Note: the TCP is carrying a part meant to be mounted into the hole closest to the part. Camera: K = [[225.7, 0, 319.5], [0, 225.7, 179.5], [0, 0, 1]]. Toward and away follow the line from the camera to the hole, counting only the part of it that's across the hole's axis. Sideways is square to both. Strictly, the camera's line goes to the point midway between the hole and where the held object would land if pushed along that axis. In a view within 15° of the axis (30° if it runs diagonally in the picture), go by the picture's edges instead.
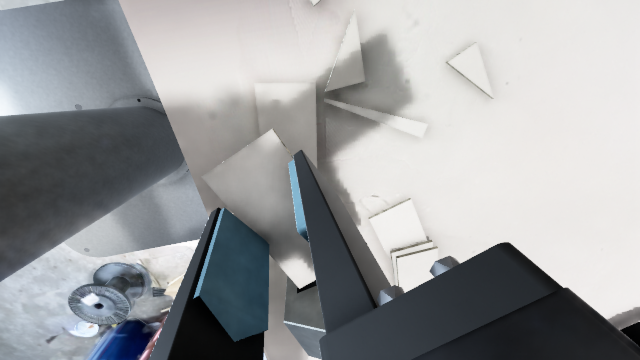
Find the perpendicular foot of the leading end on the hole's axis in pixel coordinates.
(323, 268)
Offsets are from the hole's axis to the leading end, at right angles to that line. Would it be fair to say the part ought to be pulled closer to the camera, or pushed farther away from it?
pushed
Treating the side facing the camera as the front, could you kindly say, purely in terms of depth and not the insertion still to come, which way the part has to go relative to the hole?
Toward the back
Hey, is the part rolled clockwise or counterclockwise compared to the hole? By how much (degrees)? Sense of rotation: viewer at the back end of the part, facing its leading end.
0.1 degrees clockwise
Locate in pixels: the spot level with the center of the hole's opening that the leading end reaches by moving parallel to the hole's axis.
(334, 280)
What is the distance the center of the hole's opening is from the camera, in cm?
13.0 cm
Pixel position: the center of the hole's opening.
(328, 278)
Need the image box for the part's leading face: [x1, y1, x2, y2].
[299, 252, 360, 288]
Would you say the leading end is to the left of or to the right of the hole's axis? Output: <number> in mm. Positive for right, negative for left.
2.1
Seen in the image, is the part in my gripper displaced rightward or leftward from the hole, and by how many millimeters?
Rightward, 2.1 mm
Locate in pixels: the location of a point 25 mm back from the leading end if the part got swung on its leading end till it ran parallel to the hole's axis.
(308, 233)
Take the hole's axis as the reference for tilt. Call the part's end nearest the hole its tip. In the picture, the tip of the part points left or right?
right
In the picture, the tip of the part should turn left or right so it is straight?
left
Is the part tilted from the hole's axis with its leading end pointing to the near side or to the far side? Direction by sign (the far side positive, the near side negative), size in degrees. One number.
-4.9
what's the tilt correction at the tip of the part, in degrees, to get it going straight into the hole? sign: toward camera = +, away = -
-4.9°
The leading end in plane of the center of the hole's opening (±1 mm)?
no
